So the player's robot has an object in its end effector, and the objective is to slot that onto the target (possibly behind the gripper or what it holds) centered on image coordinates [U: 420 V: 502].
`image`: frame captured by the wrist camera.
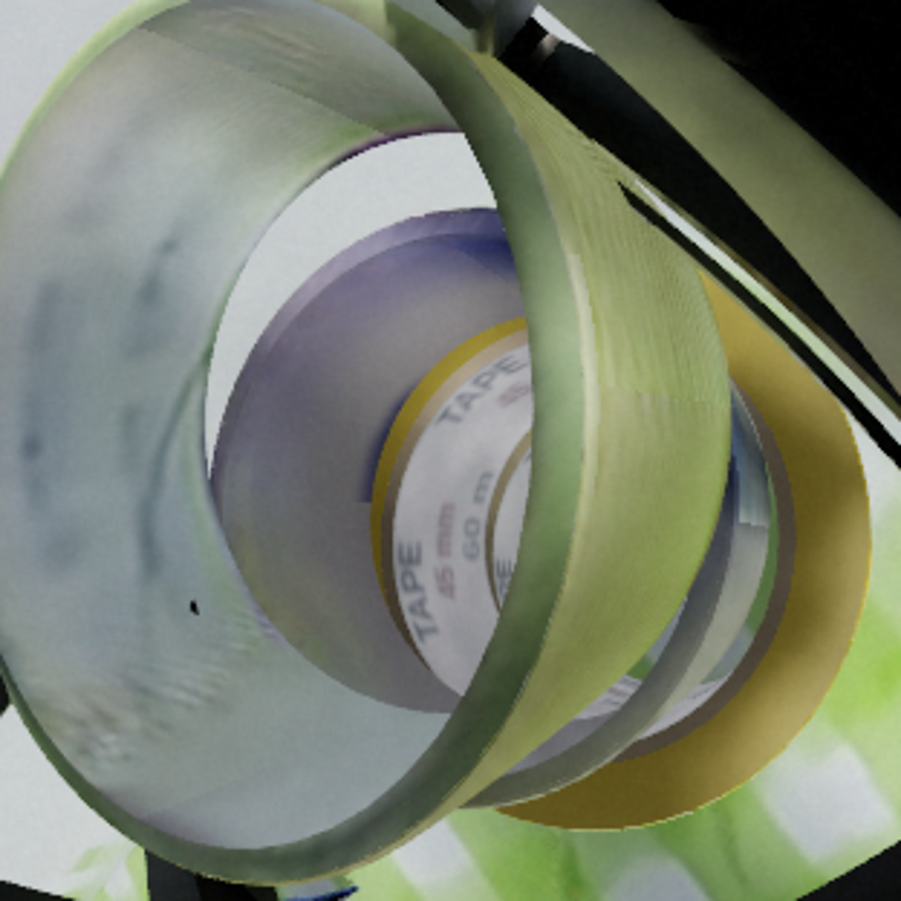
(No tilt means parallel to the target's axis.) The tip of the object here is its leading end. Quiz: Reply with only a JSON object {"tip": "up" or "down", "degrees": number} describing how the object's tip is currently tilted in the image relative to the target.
{"tip": "up", "degrees": 8}

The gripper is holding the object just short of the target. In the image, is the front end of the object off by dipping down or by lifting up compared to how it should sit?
up

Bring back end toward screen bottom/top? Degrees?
Toward screen top, 8°

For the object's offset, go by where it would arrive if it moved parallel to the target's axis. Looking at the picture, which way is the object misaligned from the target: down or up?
Up

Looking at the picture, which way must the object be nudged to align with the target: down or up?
Down
